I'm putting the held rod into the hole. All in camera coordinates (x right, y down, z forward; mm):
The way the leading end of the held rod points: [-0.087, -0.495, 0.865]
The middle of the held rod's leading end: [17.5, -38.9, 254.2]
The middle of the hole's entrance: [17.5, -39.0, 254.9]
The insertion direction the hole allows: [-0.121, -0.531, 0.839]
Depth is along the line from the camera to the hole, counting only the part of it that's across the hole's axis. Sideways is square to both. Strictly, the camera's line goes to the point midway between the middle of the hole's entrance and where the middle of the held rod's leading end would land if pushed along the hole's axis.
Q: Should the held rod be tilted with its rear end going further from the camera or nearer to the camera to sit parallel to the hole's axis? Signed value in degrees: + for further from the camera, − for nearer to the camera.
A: 3

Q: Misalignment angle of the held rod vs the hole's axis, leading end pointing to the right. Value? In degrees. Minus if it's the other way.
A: 1

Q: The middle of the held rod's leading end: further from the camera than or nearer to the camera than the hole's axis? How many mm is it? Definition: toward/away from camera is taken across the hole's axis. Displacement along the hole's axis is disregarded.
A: Nearer, 0.2 mm
